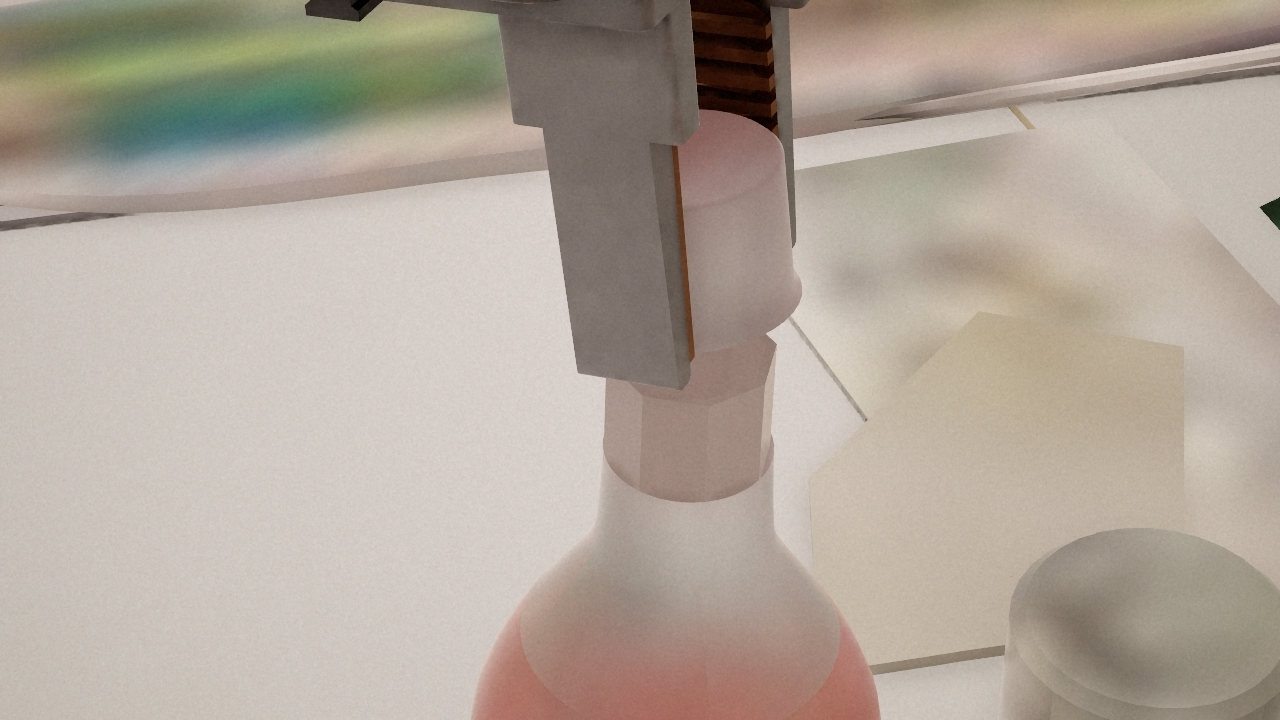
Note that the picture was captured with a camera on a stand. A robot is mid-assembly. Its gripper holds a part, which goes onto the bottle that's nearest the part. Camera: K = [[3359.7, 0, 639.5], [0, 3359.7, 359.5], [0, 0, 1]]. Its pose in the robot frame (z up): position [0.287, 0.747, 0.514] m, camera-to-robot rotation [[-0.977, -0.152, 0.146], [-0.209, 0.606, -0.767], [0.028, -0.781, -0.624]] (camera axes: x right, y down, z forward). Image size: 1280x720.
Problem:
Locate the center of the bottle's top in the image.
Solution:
[692, 351]
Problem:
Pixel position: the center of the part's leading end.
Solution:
[690, 296]
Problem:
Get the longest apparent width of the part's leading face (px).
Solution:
224
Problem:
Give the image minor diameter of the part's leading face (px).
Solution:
110
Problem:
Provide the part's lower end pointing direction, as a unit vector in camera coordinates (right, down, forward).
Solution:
[0.09, 0.86, 0.51]
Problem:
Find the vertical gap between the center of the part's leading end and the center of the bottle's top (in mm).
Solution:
8
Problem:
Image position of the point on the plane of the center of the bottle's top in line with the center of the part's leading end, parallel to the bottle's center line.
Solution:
[688, 342]
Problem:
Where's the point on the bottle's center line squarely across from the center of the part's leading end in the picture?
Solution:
[694, 306]
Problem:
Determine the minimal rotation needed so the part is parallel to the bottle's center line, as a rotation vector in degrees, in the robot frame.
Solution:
[-6, -9, 0]
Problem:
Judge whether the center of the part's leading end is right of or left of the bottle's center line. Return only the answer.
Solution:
Left
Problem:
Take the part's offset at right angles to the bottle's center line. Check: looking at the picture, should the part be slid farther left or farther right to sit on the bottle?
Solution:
Farther right
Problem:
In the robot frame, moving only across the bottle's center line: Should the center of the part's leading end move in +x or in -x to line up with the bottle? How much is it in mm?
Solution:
1 mm -x
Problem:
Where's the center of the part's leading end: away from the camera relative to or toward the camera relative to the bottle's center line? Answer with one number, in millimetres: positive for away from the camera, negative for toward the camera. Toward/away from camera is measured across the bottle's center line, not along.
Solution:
2
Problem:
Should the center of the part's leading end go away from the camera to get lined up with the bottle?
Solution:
No
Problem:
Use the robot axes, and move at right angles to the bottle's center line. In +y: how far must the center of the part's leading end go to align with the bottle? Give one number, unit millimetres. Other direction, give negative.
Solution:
2
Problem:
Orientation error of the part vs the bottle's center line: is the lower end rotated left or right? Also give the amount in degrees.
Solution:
7 deg right
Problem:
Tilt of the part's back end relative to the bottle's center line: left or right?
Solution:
Left
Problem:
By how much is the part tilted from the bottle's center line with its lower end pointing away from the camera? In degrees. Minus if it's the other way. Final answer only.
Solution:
-8
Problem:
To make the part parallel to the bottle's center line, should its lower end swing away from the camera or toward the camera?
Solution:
Away
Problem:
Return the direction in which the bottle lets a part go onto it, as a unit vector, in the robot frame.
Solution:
[0.00, 0.00, -1.00]
